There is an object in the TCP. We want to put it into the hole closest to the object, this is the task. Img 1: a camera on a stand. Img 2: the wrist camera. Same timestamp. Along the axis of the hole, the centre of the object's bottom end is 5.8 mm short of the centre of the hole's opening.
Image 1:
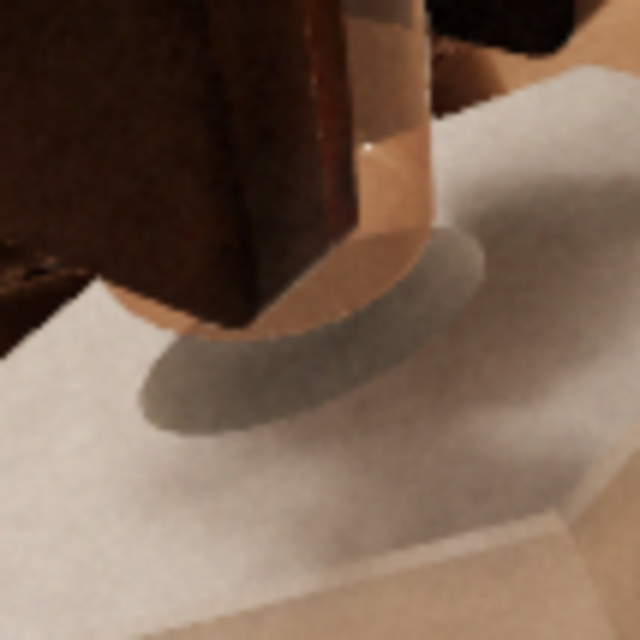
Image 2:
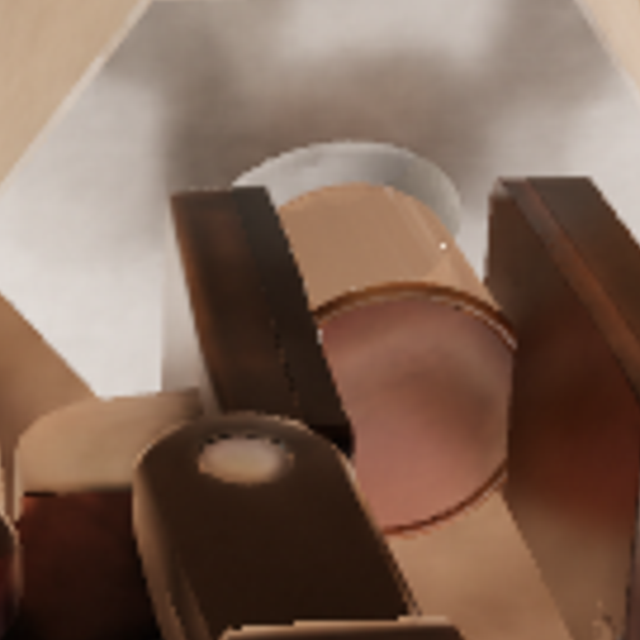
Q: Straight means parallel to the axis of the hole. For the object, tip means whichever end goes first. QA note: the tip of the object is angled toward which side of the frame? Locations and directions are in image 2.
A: Left
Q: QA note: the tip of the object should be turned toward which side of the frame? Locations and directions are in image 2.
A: Right
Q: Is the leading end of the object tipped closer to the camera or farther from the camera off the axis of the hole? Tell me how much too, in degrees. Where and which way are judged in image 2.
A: 21.6 degrees farther
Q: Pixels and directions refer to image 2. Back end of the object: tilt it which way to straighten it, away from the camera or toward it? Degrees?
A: Away from the camera, 21.6°
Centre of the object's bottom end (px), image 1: [261, 234]
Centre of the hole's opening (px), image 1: [305, 327]
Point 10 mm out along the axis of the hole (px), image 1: [227, 165]
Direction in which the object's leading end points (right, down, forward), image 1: [0.25, 0.73, 0.64]
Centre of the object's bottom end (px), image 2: [340, 287]
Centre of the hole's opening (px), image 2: [331, 231]
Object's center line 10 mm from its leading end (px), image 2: [366, 348]
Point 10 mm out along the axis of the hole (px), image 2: [348, 330]
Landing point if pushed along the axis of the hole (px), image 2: [330, 232]
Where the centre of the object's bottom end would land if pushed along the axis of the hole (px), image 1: [306, 326]
